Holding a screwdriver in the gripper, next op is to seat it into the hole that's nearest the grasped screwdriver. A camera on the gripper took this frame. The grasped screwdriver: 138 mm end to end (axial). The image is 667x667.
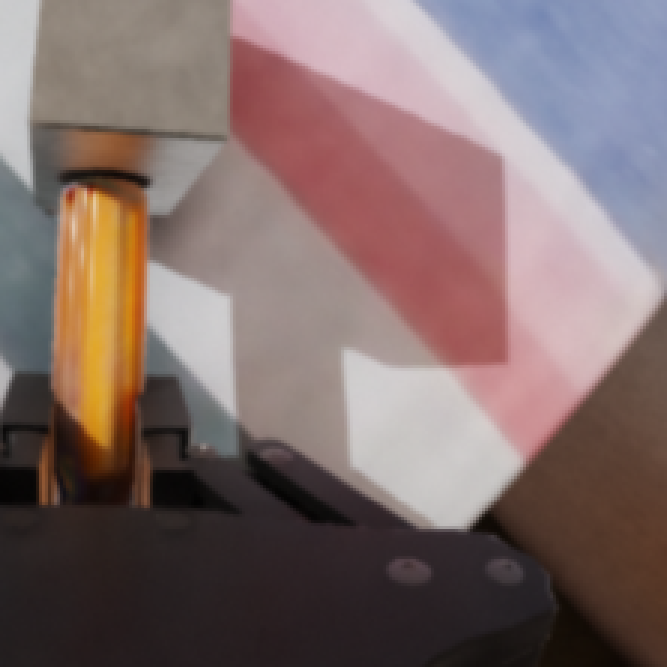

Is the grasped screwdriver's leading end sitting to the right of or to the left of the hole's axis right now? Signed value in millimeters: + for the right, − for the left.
0.1

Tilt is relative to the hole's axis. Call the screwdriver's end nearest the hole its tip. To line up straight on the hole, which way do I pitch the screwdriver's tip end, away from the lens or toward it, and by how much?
Toward the lens, 3.7°

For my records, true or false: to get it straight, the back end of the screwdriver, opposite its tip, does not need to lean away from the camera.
False

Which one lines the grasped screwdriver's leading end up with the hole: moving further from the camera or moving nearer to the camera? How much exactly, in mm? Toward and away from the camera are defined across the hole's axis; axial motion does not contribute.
Can't tell exactly from this view: probably between 0.0 mm and 10.0 mm further. I'd look again from closer, or from another side.

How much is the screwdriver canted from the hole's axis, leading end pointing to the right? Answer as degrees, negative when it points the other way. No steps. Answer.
-0.9

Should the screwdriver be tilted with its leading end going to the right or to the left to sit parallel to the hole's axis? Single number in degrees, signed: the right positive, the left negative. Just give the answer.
0.9

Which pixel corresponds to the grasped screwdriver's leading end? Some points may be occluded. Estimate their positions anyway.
[104, 182]

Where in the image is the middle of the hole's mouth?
[104, 180]

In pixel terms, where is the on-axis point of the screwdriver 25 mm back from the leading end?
[99, 332]

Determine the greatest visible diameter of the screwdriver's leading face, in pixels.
77

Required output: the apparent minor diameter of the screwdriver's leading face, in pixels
22

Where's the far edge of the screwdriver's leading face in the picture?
[104, 192]

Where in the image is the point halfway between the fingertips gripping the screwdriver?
[95, 424]

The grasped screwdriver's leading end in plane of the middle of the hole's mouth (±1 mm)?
yes

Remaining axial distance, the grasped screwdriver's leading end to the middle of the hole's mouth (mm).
0.9 mm

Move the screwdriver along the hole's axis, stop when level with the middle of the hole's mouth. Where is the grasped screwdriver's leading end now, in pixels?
[105, 177]

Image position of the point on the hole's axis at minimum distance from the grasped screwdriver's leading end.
[104, 186]
